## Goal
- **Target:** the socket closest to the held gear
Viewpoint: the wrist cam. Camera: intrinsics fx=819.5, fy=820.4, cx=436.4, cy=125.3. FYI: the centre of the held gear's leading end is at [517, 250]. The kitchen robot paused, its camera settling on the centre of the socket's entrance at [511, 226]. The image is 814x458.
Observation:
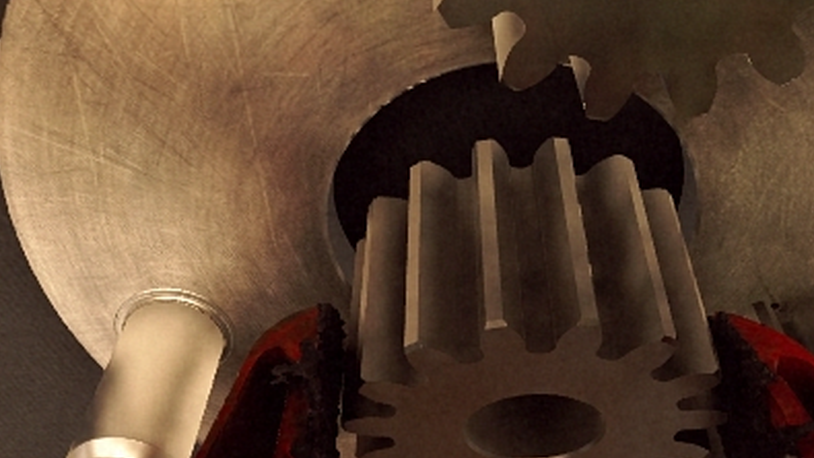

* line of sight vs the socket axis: 39.3 degrees
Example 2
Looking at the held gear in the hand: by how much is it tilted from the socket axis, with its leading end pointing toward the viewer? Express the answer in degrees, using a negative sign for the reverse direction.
10.4
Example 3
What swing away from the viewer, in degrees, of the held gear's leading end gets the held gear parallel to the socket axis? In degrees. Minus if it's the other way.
10.4
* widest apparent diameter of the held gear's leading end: 324 px
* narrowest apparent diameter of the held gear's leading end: 204 px
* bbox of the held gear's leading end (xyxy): [356, 134, 680, 339]
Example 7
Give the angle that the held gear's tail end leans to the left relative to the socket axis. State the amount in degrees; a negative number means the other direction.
1.2
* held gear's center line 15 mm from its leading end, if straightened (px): [527, 335]
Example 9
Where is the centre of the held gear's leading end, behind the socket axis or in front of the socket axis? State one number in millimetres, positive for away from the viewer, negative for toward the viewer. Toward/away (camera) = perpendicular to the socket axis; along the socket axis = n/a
0.4
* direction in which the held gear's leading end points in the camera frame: [0.00, -0.68, 0.74]
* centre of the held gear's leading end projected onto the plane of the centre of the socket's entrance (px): [514, 228]
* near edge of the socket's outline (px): [491, 63]
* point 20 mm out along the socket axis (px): [523, 335]
